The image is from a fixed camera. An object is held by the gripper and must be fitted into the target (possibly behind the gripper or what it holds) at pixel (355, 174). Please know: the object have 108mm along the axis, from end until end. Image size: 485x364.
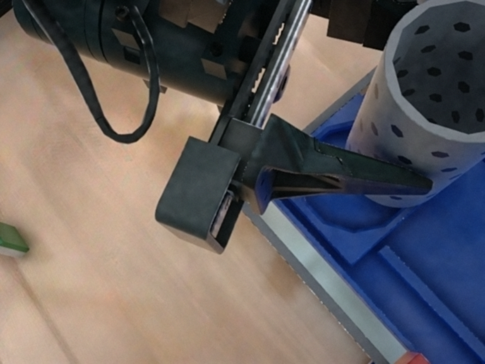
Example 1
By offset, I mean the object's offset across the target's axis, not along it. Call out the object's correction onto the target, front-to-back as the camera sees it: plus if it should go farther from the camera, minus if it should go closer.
-12.6 mm

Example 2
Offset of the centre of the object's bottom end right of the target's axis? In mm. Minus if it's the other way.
20.8

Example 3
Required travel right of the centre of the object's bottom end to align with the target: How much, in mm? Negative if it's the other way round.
-20.8

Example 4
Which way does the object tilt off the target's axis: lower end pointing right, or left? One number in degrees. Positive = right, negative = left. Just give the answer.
-8

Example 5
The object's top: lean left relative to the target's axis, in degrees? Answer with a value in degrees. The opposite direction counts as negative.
-8
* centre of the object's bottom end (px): (397, 156)
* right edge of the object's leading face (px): (449, 167)
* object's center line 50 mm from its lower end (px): (421, 124)
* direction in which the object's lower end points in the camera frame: [0.06, 0.25, 0.97]
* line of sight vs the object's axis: 22°
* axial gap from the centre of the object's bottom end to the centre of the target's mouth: 5.6 mm
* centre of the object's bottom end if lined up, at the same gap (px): (355, 171)
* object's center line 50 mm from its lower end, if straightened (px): (407, 121)
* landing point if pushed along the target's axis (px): (396, 160)
